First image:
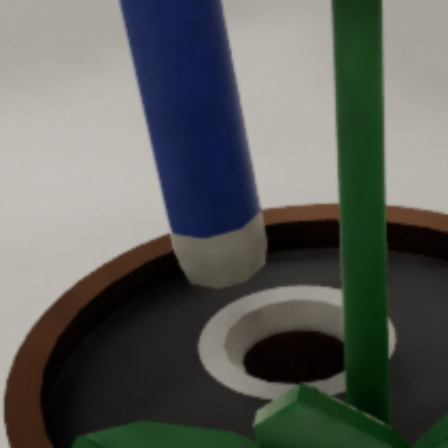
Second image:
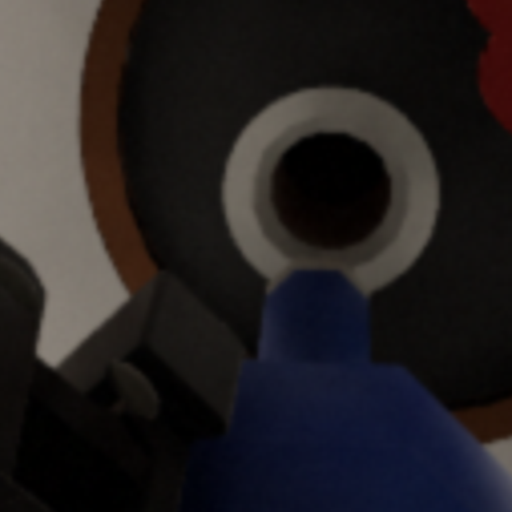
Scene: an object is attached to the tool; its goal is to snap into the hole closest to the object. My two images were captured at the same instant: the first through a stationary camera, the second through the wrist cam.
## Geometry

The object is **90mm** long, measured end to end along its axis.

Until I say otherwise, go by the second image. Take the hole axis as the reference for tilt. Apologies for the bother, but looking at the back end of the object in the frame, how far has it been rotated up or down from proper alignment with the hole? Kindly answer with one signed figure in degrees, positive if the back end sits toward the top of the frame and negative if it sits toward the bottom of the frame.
-7.0°

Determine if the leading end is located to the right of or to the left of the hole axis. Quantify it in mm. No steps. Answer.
1 mm left

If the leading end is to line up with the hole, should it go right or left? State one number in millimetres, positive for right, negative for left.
1

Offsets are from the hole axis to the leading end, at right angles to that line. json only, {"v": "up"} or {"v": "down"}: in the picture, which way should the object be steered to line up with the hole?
{"v": "up"}

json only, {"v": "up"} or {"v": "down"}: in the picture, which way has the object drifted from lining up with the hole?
{"v": "down"}
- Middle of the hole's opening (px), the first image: (296, 340)
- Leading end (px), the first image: (225, 268)
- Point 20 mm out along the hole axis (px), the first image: (287, 184)
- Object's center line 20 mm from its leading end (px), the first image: (191, 106)
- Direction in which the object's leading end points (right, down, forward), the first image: [0.19, 0.81, 0.55]
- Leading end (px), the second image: (317, 296)
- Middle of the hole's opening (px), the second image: (330, 193)
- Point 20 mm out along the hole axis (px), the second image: (327, 222)
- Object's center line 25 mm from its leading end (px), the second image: (313, 380)
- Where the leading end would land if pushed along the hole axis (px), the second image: (318, 285)
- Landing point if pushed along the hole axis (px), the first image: (228, 313)

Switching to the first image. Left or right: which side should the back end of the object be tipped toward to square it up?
Right

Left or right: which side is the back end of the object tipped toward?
Left
